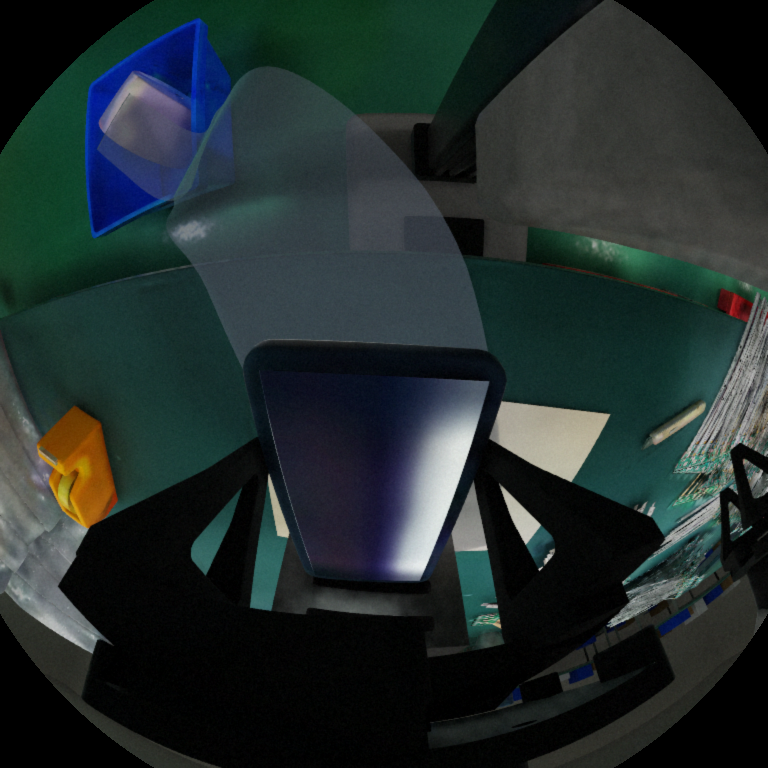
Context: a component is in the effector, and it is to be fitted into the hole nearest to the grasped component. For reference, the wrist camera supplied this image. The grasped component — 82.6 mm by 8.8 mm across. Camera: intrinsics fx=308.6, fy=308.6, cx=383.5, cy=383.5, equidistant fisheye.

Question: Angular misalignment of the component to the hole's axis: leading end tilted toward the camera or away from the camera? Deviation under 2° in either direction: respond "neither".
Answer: Away
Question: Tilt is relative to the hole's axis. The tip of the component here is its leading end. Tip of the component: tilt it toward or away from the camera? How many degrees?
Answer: Toward, 6°
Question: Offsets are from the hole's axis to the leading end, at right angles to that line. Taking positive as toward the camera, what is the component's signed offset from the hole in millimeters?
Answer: +1.4 mm
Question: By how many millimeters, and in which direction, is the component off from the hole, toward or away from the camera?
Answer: 1.4 mm toward the camera
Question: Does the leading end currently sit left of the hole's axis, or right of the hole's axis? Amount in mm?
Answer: Left, 4.9 mm
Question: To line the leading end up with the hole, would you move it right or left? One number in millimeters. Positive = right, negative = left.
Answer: +4.9
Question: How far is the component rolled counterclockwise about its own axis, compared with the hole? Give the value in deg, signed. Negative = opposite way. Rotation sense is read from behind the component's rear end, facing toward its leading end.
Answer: 0
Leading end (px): [367, 577]
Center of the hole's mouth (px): [372, 584]
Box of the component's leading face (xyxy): [313, 567, 421, 583]
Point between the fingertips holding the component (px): [370, 450]
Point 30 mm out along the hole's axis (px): [379, 566]
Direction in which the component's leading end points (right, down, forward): [-0.05, 0.84, 0.55]
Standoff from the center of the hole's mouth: 12.1 mm
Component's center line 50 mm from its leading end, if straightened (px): [379, 540]
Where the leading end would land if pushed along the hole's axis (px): [365, 583]
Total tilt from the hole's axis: 8°
